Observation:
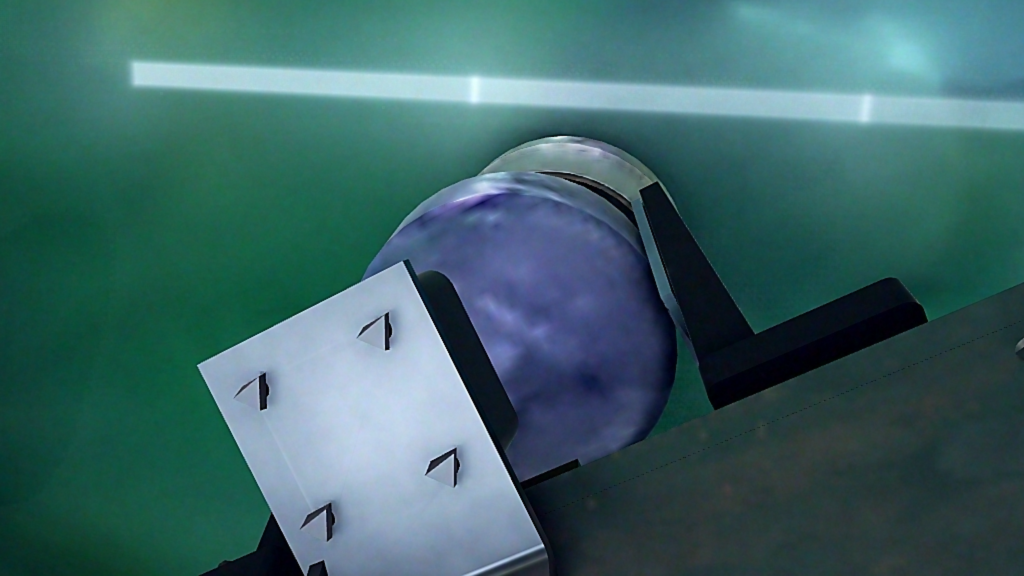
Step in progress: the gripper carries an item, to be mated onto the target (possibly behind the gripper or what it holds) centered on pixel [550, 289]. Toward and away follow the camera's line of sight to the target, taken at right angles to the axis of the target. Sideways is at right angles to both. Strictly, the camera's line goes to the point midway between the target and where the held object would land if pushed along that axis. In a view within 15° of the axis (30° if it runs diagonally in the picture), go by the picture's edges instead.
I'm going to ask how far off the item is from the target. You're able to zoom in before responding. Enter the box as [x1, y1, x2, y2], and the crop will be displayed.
[310, 90, 780, 560]
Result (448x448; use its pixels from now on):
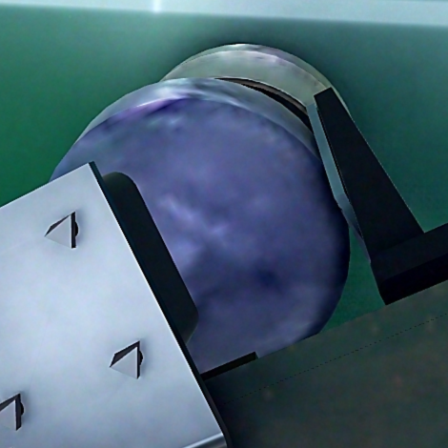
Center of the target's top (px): [229, 190]
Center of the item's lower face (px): [197, 217]
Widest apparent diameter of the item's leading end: 284 px
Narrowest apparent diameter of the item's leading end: 261 px
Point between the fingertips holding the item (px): [206, 217]
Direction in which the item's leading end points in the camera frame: [0.08, -0.34, 0.94]
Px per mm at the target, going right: 4.1
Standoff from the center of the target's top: 22 mm
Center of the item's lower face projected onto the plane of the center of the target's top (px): [213, 185]
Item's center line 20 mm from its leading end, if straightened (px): [179, 253]
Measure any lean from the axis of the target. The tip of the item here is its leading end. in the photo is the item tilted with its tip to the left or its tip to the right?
left
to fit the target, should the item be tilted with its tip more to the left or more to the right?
right
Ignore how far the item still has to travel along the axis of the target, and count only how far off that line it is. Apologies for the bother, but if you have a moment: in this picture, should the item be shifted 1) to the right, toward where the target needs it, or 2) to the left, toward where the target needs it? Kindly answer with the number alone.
1
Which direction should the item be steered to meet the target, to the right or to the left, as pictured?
It should be steered to the right.
